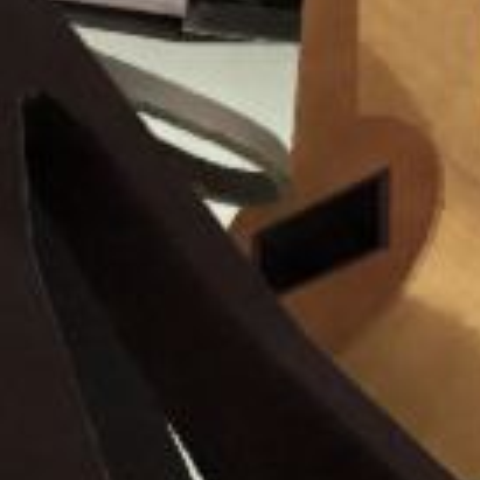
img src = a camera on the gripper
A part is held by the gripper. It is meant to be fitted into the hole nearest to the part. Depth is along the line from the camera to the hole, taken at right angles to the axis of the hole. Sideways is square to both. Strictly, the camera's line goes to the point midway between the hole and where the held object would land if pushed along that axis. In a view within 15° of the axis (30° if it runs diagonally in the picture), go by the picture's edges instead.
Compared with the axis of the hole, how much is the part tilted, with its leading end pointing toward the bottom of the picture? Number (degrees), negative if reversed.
-8.9
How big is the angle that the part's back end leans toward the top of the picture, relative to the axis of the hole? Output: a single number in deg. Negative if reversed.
-8.9
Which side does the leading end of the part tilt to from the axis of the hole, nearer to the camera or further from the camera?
Further
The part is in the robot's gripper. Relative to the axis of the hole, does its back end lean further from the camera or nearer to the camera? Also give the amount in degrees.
Nearer, 9.7°
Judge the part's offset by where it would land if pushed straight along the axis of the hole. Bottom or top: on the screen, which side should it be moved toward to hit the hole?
bottom
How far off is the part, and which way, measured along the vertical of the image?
1.4 mm toward the top
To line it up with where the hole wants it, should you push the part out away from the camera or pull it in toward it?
Pull in
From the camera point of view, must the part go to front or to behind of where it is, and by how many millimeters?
To front, 3.0 mm
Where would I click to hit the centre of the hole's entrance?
[317, 240]
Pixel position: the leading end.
[278, 186]
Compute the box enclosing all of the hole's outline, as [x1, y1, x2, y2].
[257, 176, 379, 302]
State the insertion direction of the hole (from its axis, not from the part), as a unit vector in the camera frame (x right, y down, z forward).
[0.67, 0.50, 0.54]
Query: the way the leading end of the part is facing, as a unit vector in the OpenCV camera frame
[0.69, 0.31, 0.66]
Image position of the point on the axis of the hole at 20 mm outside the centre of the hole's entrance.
[158, 113]
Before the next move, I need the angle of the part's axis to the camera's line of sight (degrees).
46.3°
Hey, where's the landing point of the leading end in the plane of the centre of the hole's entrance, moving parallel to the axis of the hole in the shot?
[312, 213]
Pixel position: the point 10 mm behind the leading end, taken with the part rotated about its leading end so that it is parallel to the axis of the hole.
[200, 124]
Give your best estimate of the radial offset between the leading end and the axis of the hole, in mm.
3.3 mm
